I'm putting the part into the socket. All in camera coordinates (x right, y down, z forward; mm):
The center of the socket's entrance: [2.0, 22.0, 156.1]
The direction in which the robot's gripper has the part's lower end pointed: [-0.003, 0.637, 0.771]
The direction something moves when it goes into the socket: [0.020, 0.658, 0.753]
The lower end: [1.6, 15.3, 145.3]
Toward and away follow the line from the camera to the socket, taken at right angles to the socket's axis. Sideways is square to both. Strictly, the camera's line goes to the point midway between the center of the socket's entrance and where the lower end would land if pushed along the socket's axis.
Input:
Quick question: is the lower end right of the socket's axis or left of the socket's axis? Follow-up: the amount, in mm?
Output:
Left, 0.2 mm
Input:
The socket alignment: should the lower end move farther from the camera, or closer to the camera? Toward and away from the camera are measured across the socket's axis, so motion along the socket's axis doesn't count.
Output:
Farther
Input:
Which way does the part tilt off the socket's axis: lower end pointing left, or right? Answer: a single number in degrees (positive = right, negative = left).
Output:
-1
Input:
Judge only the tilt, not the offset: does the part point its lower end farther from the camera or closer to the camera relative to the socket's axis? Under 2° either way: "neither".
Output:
neither
